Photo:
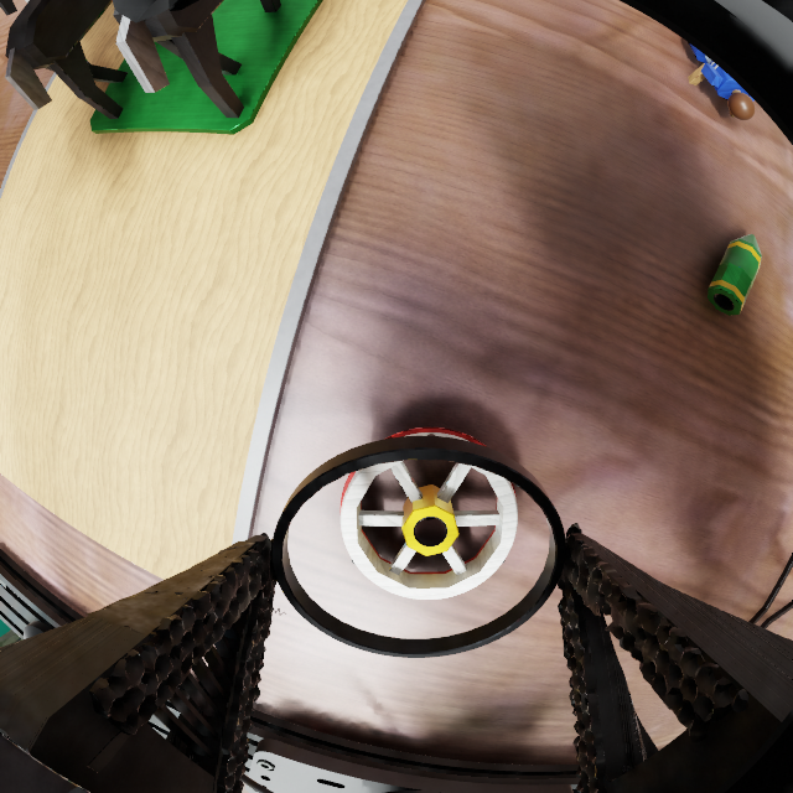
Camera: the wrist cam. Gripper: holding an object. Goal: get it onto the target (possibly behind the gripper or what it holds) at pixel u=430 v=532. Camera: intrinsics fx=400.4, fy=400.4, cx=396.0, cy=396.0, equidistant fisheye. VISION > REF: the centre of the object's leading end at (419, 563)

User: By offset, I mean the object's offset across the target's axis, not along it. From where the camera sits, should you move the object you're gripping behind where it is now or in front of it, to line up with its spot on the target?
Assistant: Behind
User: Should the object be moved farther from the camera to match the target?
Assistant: Yes
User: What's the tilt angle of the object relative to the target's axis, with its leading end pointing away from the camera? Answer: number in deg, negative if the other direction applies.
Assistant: -15
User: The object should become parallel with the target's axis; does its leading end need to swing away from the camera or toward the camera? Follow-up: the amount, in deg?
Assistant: 15° away
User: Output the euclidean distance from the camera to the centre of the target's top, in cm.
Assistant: 14.3 cm
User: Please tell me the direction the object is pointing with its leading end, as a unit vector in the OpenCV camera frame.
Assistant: [0.03, -0.34, 0.94]
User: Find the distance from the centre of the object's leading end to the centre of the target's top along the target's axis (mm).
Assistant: 39.8
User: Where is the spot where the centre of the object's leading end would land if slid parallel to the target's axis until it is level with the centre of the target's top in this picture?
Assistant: (418, 507)
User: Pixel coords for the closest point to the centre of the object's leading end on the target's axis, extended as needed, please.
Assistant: (435, 594)
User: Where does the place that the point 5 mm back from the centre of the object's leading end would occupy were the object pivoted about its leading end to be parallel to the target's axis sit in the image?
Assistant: (419, 572)
